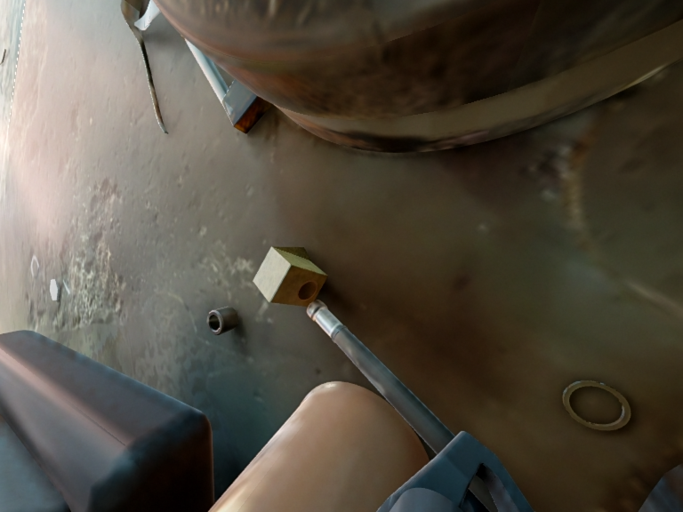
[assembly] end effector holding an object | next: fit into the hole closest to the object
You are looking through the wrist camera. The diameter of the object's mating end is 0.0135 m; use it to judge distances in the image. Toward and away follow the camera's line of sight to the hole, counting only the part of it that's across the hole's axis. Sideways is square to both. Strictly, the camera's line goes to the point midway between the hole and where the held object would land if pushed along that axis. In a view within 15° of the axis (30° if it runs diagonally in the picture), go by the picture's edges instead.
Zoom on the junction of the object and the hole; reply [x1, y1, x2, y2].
[290, 280, 390, 380]
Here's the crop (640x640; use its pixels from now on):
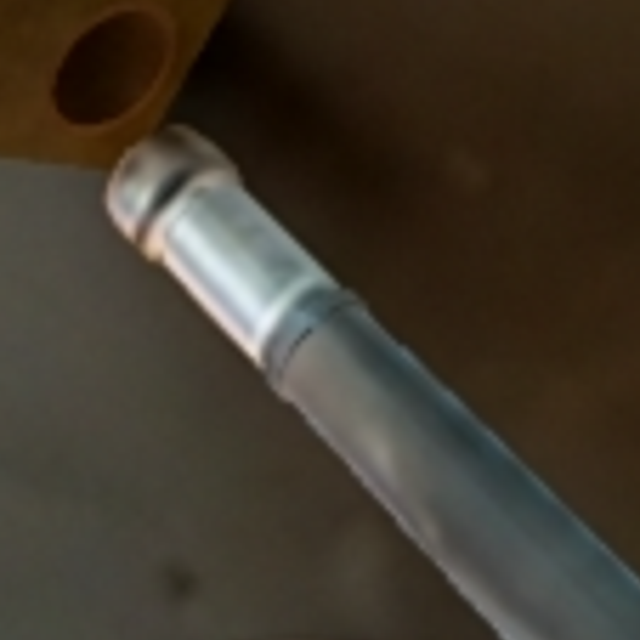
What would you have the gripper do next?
Shift the object 4.9 mm right and 5.6 mm towards the camera. Then guide it straight in.
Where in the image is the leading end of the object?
[149, 168]
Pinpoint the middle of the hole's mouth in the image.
[112, 69]
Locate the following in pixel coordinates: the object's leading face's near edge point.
[124, 144]
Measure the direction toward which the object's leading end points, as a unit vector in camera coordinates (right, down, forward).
[-0.64, -0.44, 0.63]
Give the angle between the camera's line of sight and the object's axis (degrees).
54
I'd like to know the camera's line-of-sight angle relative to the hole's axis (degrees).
49
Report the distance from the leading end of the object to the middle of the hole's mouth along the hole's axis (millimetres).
9.9
